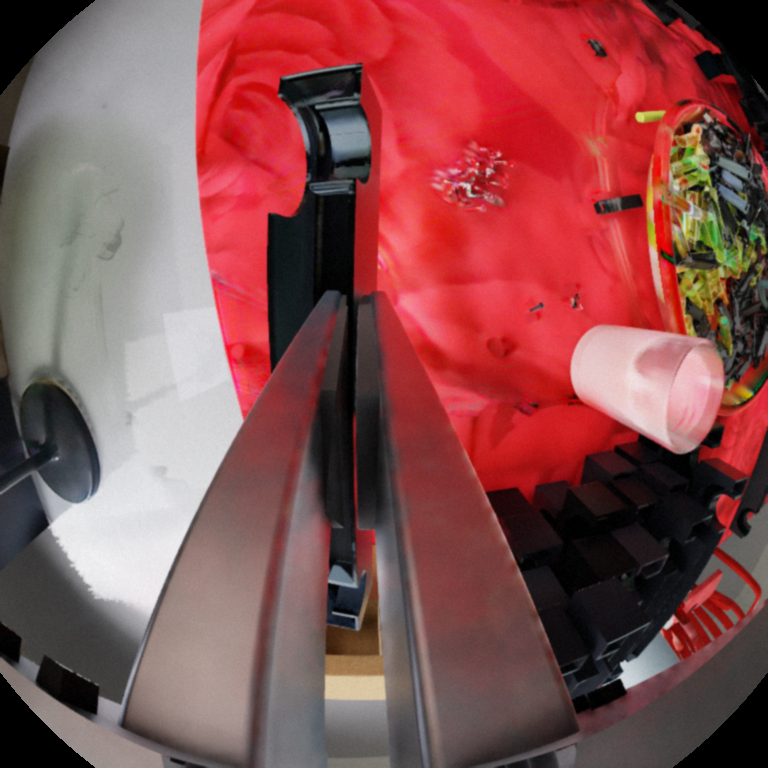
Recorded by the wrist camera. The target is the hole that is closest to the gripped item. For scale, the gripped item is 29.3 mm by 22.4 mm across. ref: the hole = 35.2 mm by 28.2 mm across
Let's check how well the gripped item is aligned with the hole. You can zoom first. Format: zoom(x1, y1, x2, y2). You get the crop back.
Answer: zoom(260, 460, 490, 690)
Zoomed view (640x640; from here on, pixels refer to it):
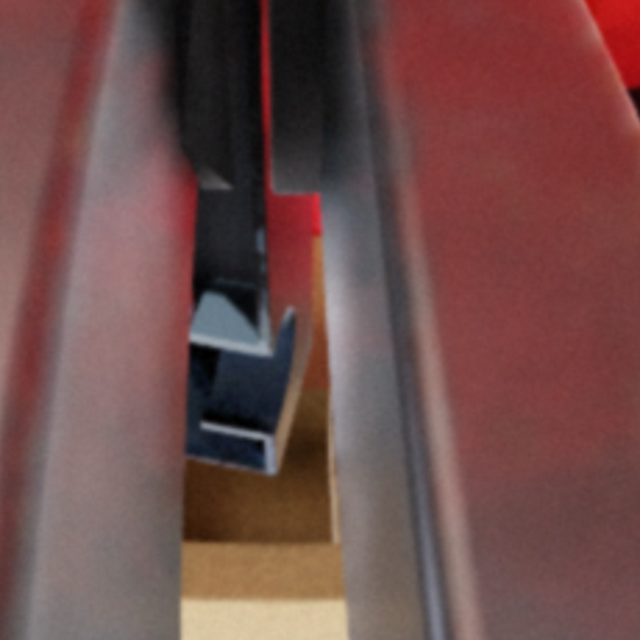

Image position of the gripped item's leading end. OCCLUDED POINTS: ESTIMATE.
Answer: (230, 394)

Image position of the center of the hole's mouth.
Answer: (250, 461)

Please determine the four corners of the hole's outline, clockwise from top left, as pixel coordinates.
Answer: (177, 386), (329, 388), (338, 543), (160, 540)

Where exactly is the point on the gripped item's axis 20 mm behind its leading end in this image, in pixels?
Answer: (224, 325)

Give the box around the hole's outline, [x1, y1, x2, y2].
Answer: [160, 386, 338, 543]

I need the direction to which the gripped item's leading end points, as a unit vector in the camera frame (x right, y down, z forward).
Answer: [-0.03, 0.95, 0.31]

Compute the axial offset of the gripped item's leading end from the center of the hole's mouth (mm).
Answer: 12.0

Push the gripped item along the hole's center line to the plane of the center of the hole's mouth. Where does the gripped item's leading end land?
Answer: (234, 433)

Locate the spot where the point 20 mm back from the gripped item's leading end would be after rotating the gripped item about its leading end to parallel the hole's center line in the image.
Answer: (224, 318)

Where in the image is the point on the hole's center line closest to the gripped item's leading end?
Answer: (247, 423)

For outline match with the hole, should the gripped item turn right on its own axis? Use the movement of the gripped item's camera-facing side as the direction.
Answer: Yes

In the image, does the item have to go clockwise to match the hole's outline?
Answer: No.

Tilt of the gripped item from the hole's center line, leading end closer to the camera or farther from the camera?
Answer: Farther

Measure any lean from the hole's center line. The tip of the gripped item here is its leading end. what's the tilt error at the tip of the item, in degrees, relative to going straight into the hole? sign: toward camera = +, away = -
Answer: -4°

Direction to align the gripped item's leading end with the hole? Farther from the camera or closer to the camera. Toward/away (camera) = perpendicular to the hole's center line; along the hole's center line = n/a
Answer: Closer

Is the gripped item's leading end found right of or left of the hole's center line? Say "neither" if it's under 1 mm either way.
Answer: Left

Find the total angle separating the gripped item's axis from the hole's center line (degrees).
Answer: 4
